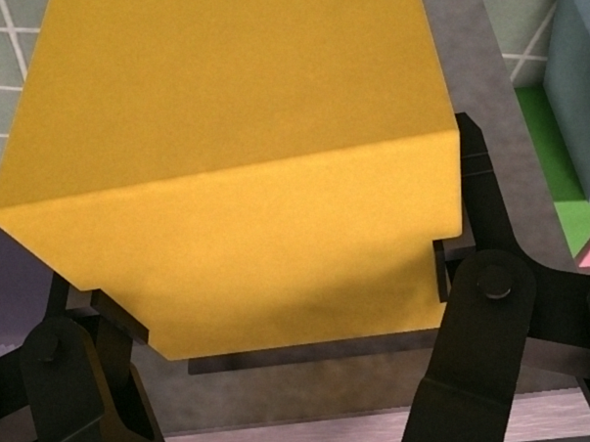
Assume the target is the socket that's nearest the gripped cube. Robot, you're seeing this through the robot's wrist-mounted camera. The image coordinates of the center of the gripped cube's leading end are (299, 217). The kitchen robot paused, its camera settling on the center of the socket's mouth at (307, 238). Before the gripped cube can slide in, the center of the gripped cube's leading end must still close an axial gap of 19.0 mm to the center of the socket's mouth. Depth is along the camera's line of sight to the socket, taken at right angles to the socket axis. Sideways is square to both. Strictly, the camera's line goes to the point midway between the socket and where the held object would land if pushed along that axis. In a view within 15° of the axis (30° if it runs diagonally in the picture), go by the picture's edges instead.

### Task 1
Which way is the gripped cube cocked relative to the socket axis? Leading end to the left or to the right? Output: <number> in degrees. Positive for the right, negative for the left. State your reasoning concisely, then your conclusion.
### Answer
Leading end at (299, 217)
50 mm back along its center line: (243, 92)
If it were straight, that would be at (231, 98)
The difference has a component of 14.2 px to the right
At about 4.96 px/mm, that's 14.2 / 4.96 = 2.9 mm
Its rear end leans asin(2.9 / 50) = 3° that way, so its leading end points to the left
Answer: -3

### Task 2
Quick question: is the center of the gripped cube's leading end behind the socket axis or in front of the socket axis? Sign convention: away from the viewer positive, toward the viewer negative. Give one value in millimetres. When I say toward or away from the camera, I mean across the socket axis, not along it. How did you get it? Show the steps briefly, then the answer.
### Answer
Leading end at (299, 217), socket at (307, 238)
Gap along the axis ≈ 19.0 mm
Pushed straight in, it lands at (317, 248)
Its miss has a component of 13.4 px toward the viewer
Scale that way ≈ 2.96 px/mm
Offset = 13.4 / 2.96 = 4.5 mm
Answer: -4.5

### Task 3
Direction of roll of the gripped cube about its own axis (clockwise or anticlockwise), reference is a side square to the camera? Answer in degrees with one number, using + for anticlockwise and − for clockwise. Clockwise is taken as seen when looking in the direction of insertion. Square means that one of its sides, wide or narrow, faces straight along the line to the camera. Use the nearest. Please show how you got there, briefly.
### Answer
Across its leading end, its midline runs from (175, 239) to (433, 193)
Square to the camera, that would run from (178, 270) to (420, 163)
So it's rolled about 16° clockwise
Answer: -16

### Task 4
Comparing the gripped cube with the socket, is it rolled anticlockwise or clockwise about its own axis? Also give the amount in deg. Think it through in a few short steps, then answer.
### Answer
Across its leading end, its midline runs from (175, 239) to (433, 193)
Matched to the socket, that would run from (175, 237) to (433, 195)
So it's rolled about 1° anticlockwise
Answer: Anticlockwise, 1 degree

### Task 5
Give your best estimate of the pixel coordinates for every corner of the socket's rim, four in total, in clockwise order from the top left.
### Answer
(197, 164), (409, 117), (457, 344), (187, 379)

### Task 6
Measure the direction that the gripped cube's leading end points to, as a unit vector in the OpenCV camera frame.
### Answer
[0.26, 0.56, 0.79]
